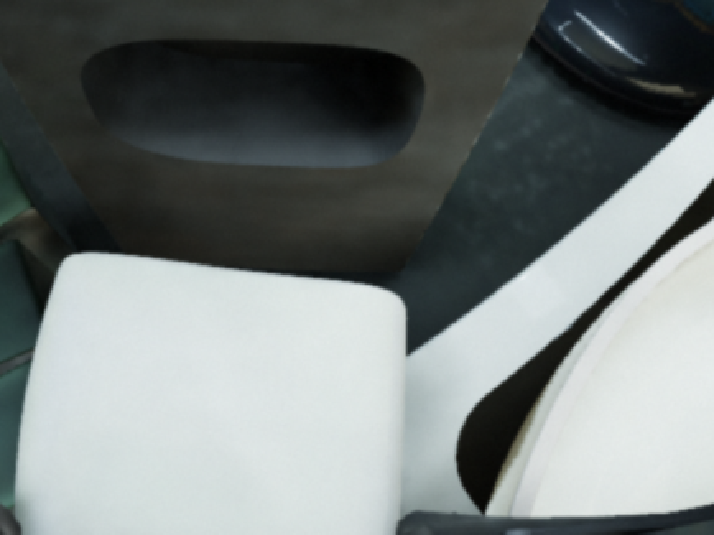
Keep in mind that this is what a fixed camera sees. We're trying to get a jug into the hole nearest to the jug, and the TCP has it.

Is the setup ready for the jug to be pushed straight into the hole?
Not yet. Swing the jug's tail end 4 deg right, pivoting on its leading end. Shift the jug 0.0059 m towards the camera. Then guide it straight in.
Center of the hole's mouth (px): (249, 112)
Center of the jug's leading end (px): (231, 296)
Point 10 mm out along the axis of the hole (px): (243, 180)
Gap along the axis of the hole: 0.0236 m
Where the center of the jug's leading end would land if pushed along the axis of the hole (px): (244, 134)
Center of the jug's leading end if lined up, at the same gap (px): (235, 284)
